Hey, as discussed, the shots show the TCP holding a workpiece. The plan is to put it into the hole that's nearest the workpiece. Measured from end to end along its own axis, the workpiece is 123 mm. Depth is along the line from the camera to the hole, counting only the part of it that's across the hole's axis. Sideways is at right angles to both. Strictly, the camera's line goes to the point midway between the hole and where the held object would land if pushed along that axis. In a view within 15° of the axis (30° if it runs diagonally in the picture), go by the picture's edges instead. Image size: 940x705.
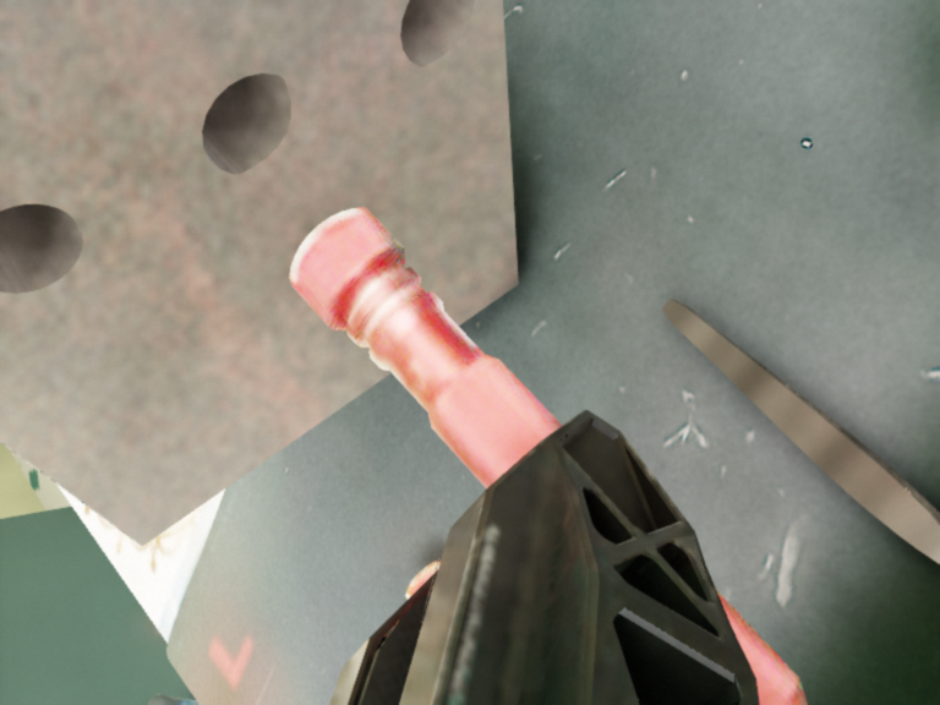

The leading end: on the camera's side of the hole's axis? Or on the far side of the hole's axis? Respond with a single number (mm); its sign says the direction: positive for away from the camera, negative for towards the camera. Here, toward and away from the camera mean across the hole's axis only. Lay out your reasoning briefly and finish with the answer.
Leading end at (325, 245), hole at (248, 124)
Gap along the axis ≈ 23.4 mm
Pushed straight in, it lands at (245, 156)
Its miss has a component of 21.5 px away from the camera
Scale that way ≈ 5.15 px/mm
Offset = 21.5 / 5.15 = 4.2 mm
Answer: 4.2

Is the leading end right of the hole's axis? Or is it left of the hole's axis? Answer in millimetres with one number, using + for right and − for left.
-3.7

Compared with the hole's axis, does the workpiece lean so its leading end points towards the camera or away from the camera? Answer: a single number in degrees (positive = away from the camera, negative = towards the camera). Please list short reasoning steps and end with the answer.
If it were straight, the workpiece would be seen about 51° from end-on
It's seen about 62° from end-on
Its rear end leans 62 - 51 = 11° away from the camera, so its leading end points towards the camera
Answer: -11
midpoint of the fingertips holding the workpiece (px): (557, 470)
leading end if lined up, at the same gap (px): (331, 212)
